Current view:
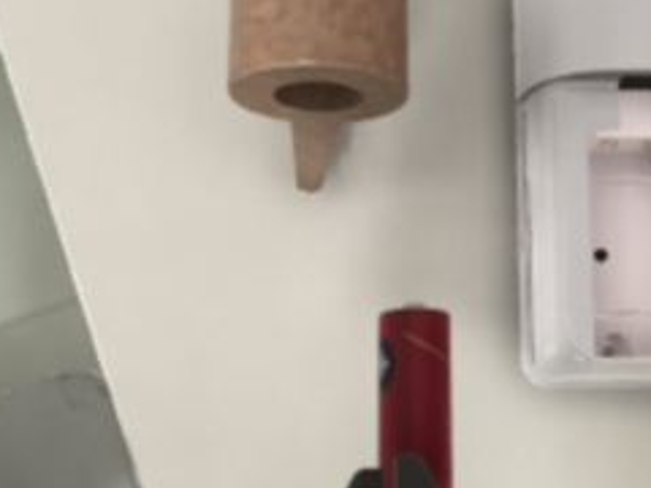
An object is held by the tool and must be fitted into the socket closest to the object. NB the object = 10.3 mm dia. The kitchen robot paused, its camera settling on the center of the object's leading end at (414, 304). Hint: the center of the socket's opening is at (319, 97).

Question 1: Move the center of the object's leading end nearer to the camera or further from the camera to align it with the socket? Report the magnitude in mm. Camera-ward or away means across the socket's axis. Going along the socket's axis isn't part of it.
8 mm further
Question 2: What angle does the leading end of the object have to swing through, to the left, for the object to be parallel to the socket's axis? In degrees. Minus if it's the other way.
0
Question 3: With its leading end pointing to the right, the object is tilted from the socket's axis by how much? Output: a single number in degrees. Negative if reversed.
0
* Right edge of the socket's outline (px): (365, 98)
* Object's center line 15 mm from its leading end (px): (414, 413)
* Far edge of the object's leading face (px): (412, 308)
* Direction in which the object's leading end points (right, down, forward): [-0.01, -0.98, 0.18]
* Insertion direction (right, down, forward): [-0.01, -0.99, 0.16]
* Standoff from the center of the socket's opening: 33 mm
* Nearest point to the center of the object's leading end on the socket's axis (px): (317, 310)
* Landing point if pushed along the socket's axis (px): (412, 79)
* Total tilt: 1 degree
